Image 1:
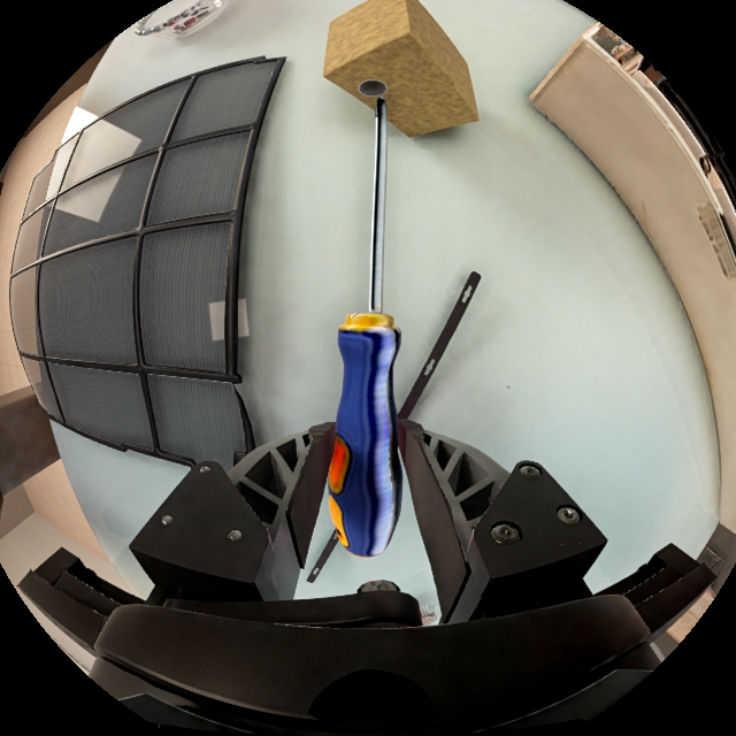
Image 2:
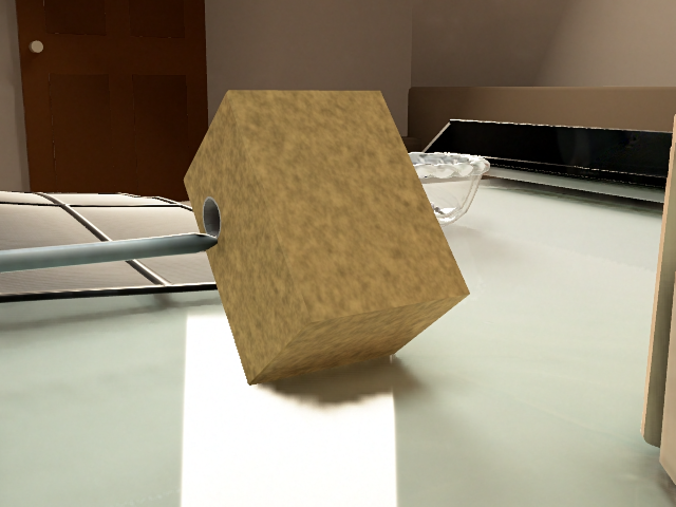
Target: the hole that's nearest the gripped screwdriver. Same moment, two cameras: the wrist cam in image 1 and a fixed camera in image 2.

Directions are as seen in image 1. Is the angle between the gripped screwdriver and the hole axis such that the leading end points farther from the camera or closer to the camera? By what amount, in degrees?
0°
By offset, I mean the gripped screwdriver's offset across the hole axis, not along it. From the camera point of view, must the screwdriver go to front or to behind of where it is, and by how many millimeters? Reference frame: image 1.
To front, 6 mm
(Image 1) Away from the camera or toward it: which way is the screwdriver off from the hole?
away
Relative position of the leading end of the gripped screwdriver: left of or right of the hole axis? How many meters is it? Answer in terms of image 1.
0.003 m right
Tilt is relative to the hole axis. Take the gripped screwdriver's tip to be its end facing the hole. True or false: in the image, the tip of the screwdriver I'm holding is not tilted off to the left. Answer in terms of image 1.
True
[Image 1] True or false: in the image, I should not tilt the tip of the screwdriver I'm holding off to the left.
False
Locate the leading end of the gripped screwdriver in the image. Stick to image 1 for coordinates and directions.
(380, 96)
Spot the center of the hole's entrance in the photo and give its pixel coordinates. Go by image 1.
(372, 88)
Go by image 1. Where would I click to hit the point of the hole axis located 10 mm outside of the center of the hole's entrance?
(372, 104)
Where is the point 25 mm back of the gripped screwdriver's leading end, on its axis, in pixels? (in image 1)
(379, 138)
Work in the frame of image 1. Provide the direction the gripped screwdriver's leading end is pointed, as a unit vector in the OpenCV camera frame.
[0.03, -0.98, -0.19]
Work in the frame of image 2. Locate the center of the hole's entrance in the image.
(211, 218)
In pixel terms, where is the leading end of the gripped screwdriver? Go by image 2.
(216, 240)
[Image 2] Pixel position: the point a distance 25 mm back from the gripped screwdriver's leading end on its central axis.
(121, 249)
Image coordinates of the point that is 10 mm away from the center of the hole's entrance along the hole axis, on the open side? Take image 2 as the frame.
(175, 221)
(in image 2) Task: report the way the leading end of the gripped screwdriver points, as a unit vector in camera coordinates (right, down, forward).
[0.86, -0.10, 0.51]
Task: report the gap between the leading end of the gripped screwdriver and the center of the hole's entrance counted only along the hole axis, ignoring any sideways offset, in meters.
0.000
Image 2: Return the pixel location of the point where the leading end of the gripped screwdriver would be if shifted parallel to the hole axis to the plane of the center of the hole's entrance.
(217, 240)
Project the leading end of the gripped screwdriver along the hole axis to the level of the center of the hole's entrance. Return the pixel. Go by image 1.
(380, 96)
